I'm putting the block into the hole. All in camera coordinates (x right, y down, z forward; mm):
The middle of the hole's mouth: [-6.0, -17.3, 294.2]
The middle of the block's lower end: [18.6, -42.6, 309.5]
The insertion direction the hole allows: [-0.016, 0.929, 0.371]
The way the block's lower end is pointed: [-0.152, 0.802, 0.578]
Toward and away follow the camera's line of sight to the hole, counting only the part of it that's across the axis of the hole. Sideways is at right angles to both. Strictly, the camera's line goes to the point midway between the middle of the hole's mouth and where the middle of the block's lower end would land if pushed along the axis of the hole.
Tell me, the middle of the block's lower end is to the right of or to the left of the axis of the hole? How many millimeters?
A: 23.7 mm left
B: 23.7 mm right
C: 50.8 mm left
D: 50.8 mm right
B
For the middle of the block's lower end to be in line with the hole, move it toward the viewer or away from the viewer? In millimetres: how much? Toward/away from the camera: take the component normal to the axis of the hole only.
toward, 24.2 mm
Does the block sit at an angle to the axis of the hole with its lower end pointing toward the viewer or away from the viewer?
away
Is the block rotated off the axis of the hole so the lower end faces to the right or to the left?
left
